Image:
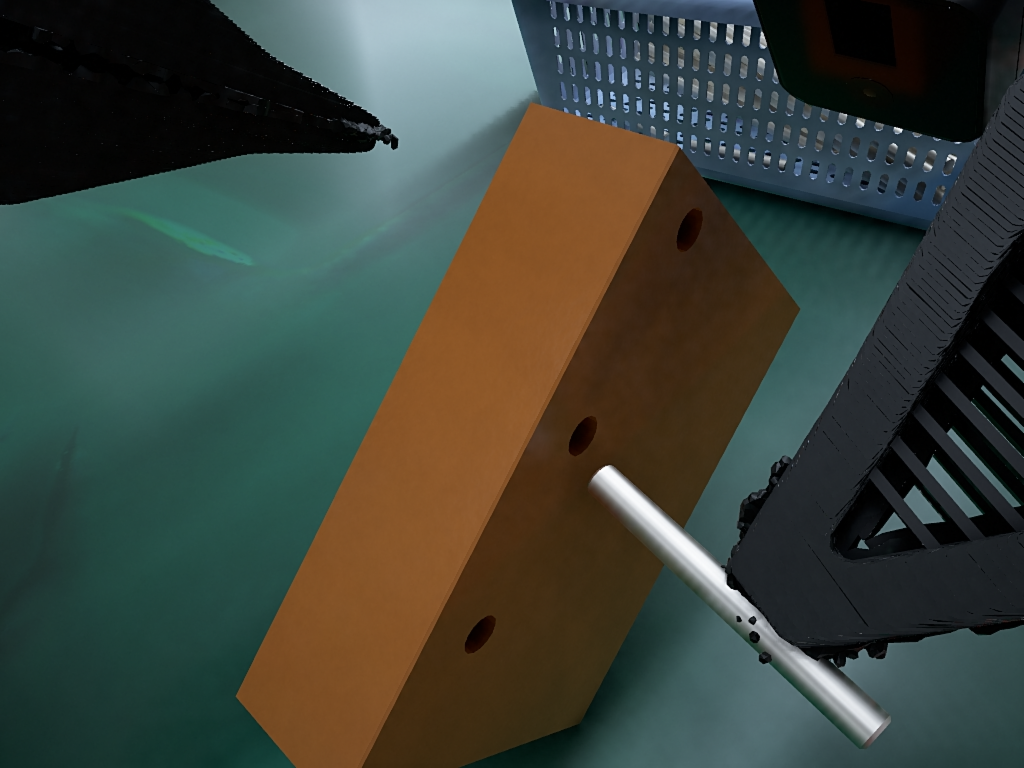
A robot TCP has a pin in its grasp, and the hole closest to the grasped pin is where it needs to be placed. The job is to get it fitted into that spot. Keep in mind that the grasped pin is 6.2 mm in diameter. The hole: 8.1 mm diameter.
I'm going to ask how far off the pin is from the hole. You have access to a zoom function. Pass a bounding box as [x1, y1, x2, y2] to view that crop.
[490, 380, 780, 670]
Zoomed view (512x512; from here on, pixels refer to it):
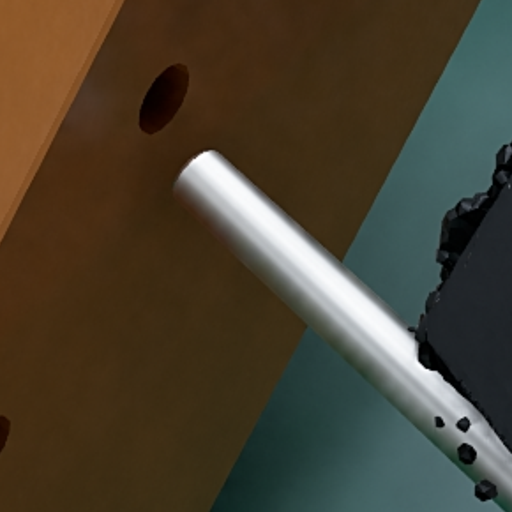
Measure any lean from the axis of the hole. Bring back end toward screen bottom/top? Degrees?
Toward screen top, 11°
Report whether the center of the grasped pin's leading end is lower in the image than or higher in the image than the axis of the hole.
Lower
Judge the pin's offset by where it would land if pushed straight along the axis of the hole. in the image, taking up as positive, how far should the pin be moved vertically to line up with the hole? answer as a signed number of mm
+4.8 mm
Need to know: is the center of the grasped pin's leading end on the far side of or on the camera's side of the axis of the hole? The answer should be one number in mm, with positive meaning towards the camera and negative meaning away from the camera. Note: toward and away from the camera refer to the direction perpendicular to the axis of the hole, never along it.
0.5
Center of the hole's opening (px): (164, 99)
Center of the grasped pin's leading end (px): (191, 171)
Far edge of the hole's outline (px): (179, 108)
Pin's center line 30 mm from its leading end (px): (431, 392)
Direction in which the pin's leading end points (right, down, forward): [-0.62, -0.57, 0.54]
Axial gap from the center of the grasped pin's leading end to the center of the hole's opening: 6.8 mm
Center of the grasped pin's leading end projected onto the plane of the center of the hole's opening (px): (138, 139)
